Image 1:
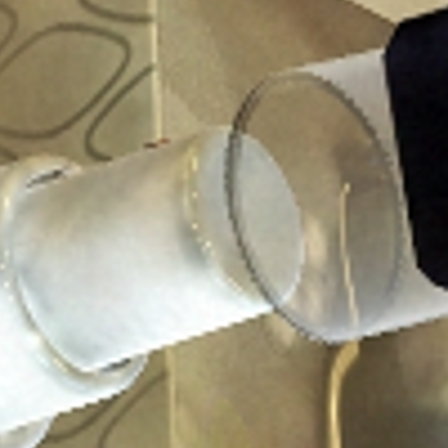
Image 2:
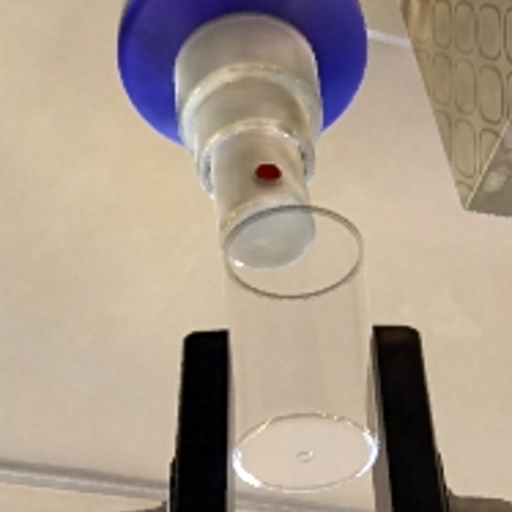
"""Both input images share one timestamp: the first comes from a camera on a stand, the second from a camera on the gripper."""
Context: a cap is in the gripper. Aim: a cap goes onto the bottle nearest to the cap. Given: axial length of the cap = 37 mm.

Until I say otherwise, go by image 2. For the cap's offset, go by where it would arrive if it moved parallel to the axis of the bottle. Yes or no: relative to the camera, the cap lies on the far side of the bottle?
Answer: Yes

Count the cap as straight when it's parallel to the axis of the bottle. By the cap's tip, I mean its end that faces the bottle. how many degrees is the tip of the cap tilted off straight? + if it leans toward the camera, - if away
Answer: +5.2°

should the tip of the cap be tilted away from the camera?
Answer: yes

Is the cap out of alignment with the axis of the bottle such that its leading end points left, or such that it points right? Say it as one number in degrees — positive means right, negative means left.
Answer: +3.8

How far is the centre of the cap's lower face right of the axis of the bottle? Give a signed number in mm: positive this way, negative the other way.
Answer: +3.8
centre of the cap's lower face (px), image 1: [314, 206]
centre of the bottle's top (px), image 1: [249, 215]
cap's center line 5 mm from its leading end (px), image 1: [361, 194]
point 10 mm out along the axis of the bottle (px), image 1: [345, 180]
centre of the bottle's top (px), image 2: [267, 237]
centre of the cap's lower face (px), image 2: [293, 253]
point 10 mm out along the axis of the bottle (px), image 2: [273, 280]
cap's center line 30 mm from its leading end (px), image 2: [302, 413]
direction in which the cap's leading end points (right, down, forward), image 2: [-0.07, -0.71, 0.71]
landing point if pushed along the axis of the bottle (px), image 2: [291, 237]
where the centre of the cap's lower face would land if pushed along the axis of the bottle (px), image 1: [277, 219]

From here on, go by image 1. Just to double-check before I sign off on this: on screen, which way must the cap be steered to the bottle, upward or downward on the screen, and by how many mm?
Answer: Upward, 1.1 mm

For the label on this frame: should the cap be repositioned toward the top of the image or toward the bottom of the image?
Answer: Top
